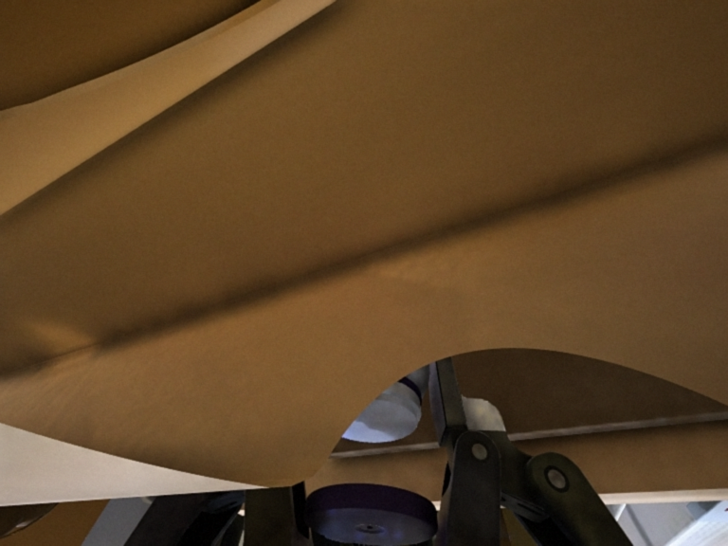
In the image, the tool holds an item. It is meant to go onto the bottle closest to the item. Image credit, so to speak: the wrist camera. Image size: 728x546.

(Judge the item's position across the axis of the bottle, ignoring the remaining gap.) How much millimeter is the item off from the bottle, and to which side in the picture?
0.9 mm to the right

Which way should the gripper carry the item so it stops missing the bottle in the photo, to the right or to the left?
It should carry it to the left.

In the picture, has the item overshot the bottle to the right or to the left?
It has overshot to the right.

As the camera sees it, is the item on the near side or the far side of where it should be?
the far side

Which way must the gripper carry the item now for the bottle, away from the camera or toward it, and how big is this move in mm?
Toward the camera, 3.1 mm.

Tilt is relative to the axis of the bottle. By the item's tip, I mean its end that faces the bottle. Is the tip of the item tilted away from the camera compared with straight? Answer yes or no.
yes

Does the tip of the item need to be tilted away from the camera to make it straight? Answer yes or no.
no

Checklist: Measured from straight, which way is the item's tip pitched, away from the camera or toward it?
The tip is pitched 3° away from the camera.
